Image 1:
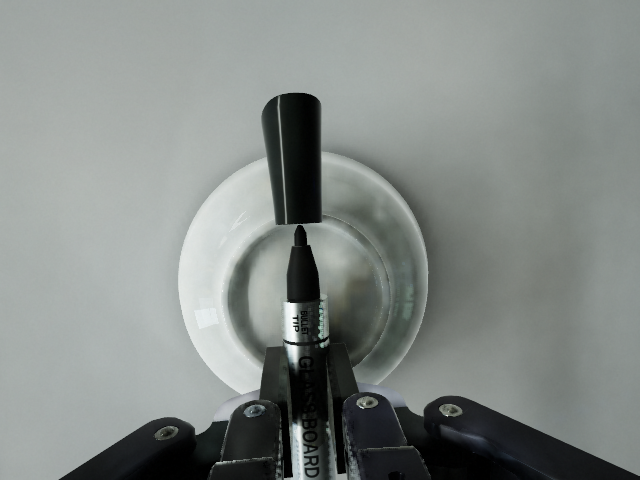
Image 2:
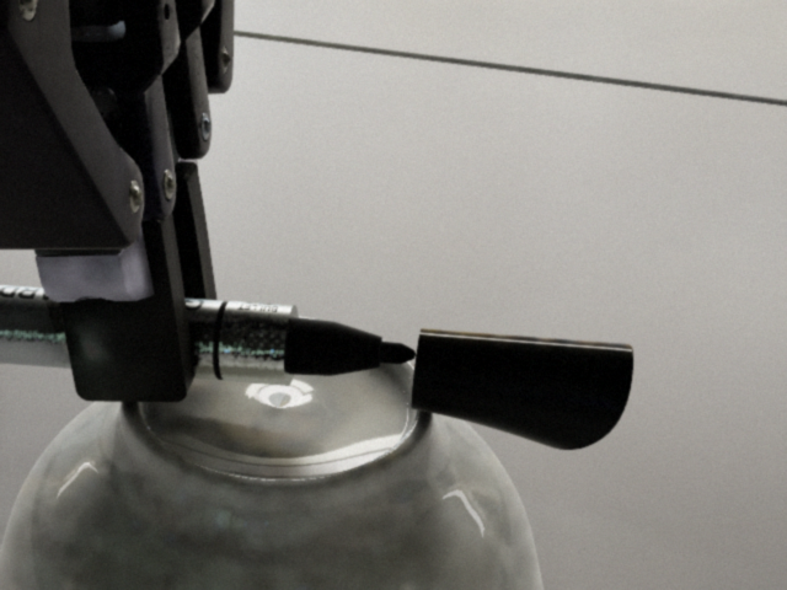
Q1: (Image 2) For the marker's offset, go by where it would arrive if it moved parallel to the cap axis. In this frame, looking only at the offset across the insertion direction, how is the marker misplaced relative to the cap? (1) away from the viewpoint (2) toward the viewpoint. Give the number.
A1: 2

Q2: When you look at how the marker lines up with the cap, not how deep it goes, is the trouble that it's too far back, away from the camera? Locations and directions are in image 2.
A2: No

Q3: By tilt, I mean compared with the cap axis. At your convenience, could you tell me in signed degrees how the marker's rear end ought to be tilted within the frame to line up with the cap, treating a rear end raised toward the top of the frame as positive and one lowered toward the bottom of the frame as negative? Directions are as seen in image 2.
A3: +2.4°

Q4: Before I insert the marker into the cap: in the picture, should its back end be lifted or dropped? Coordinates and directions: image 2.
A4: Lifted

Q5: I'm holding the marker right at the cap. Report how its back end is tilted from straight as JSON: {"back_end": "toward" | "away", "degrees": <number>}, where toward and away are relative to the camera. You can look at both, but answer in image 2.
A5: {"back_end": "away", "degrees": 1.5}

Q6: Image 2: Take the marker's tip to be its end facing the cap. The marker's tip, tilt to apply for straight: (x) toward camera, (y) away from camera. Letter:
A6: y

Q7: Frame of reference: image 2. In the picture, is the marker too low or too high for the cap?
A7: It's too high in the picture.
